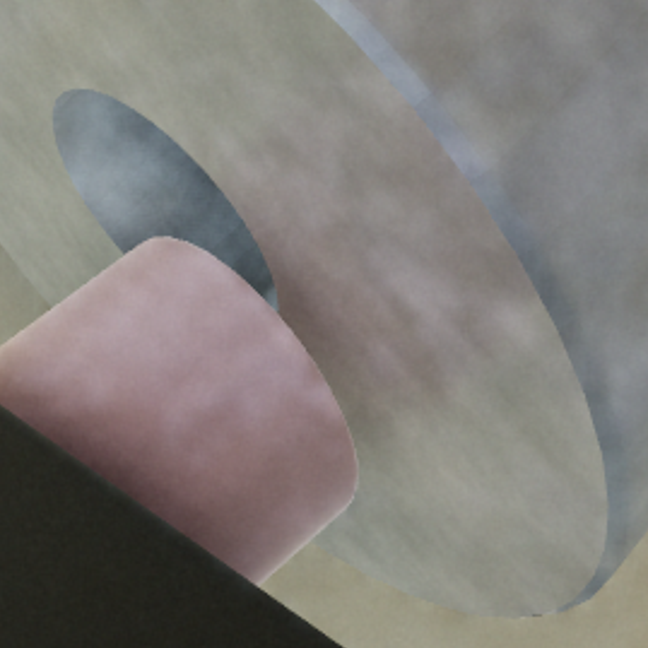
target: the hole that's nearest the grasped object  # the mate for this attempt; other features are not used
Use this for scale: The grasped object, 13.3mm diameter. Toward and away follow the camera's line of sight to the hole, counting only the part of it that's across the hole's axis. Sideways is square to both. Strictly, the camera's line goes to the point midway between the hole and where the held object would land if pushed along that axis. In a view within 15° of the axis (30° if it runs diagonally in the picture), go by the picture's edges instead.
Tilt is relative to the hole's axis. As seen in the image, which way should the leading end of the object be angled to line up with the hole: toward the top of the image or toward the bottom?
top
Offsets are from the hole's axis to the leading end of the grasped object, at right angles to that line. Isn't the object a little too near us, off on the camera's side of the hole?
Yes
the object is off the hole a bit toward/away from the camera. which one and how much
toward, 2.3 mm
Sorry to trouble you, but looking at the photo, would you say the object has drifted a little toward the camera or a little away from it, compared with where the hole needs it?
toward
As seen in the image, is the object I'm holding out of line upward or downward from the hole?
downward
